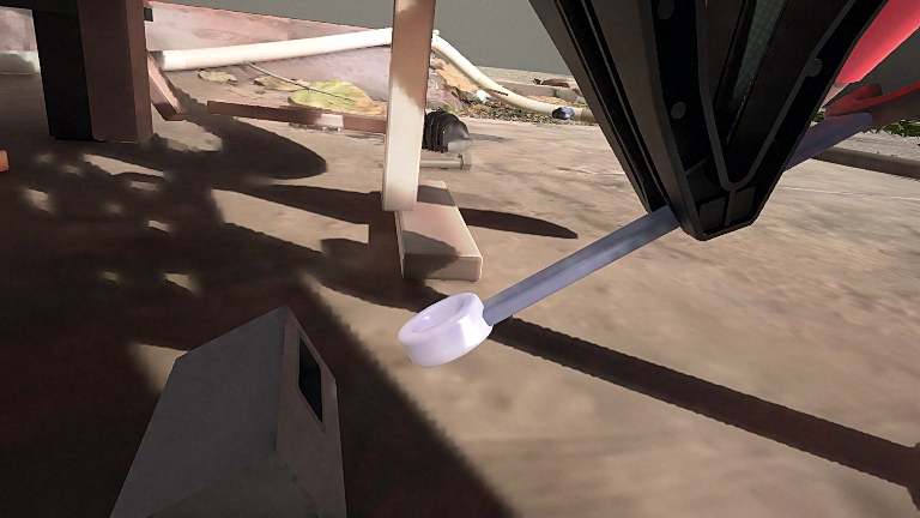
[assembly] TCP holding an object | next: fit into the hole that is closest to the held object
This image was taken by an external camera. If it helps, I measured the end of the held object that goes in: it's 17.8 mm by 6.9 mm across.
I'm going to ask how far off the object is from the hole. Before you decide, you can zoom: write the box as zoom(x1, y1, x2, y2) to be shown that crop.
zoom(210, 8, 720, 518)
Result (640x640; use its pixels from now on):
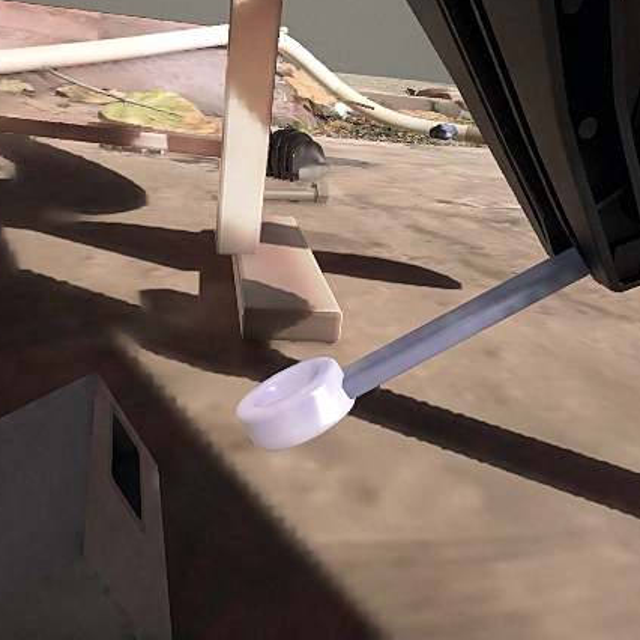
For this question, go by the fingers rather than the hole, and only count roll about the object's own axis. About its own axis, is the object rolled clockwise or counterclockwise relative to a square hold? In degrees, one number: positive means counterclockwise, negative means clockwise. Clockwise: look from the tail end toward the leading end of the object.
-21
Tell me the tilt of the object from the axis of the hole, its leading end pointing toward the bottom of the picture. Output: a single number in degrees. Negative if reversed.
1
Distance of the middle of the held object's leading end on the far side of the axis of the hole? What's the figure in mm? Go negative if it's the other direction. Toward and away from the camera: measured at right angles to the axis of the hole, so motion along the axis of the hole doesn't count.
2.7
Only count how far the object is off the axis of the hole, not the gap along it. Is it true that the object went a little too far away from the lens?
Yes
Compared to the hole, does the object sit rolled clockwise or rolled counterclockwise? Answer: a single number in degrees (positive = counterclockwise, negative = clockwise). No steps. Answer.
-13
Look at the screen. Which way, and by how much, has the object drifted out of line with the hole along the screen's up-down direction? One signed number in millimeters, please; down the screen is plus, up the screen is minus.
+3.6 mm
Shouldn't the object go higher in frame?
Yes
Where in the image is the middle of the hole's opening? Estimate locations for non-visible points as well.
(126, 463)
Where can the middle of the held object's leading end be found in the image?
(244, 430)
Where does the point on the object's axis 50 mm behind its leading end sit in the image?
(524, 281)
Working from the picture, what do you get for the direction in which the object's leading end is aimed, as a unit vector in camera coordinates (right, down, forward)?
[-0.88, 0.46, -0.07]
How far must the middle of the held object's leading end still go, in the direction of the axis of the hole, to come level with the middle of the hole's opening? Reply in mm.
17.6 mm
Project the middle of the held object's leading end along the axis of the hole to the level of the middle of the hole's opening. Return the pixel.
(141, 483)
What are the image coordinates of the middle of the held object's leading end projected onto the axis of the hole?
(232, 409)
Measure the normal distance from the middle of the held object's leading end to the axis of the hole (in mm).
4.5 mm
